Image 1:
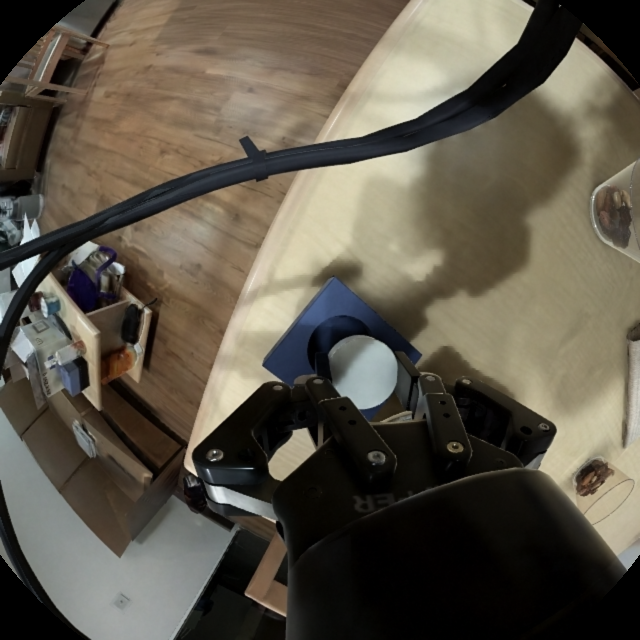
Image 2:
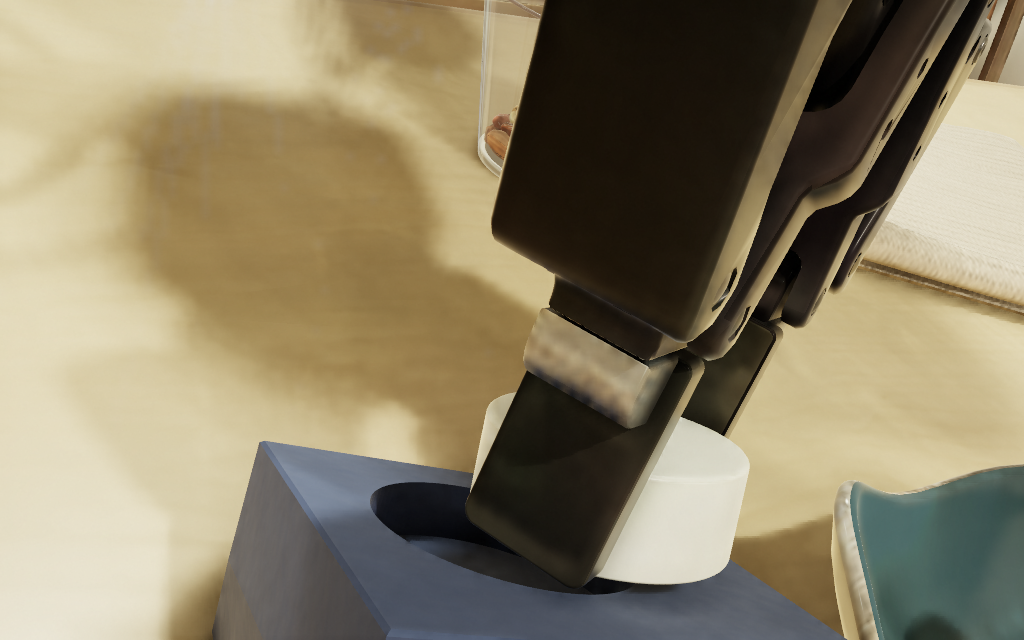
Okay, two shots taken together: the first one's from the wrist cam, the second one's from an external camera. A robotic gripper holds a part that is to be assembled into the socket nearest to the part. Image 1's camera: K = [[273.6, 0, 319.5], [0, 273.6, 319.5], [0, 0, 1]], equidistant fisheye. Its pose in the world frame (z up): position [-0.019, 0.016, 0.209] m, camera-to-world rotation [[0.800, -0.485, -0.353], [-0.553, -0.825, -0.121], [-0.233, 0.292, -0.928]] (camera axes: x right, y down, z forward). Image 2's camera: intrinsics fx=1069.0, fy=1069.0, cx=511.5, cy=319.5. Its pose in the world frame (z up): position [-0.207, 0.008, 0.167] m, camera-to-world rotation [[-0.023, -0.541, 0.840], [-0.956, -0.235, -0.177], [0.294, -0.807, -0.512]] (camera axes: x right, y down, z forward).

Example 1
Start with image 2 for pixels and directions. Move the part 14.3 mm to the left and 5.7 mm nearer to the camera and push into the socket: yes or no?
No. Swing the part's rear end 5 degrees to the right and 5 degrees further from the camera, pivoting on its leading end. Then make that move, and push it straight in.
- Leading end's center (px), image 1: (358, 369)
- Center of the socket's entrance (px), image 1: (342, 350)
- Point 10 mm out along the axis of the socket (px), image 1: (346, 353)
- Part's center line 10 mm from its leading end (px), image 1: (361, 372)
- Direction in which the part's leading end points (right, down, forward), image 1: [-0.03, -0.02, 1.00]
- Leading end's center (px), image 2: (597, 525)
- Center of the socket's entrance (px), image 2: (504, 533)
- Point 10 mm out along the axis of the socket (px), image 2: (521, 475)
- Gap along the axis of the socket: 4.4 mm
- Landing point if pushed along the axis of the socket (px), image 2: (590, 549)
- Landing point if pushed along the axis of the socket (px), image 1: (356, 367)

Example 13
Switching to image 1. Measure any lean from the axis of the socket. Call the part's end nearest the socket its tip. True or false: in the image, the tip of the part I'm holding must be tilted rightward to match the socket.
False

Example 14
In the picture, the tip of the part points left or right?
right
